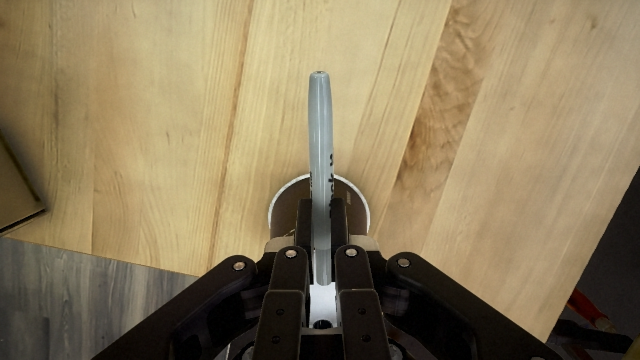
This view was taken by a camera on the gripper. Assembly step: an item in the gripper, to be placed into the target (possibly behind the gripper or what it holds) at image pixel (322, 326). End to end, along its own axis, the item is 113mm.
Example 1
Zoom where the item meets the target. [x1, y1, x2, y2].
[220, 190, 390, 360]
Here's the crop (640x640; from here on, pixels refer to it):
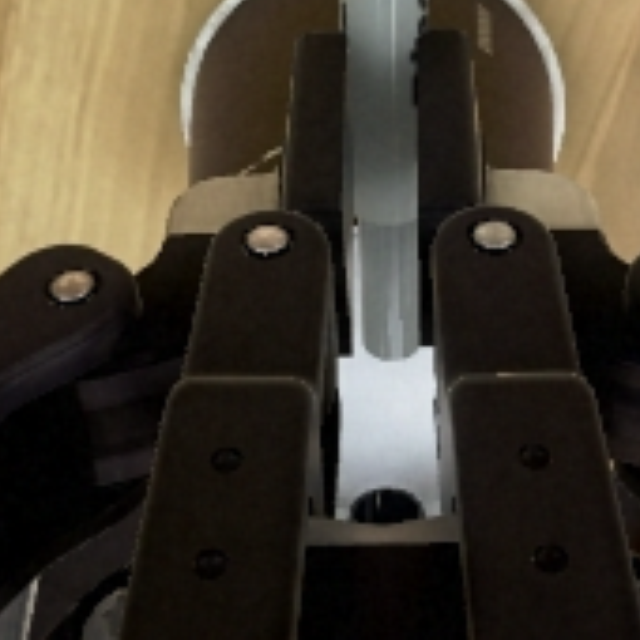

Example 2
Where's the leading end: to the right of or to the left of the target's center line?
Right

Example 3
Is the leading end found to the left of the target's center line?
No

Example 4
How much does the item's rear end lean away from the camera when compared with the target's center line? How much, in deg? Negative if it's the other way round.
-11

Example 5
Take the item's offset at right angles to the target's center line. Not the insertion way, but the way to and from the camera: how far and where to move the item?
4.3 mm farther from the camera
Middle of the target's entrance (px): [386, 513]
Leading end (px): [392, 338]
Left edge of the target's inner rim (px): [353, 514]
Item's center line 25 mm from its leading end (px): [389, 206]
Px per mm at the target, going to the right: 6.3
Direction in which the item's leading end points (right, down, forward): [0.02, 0.87, 0.49]
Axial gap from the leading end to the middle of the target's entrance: 35.2 mm
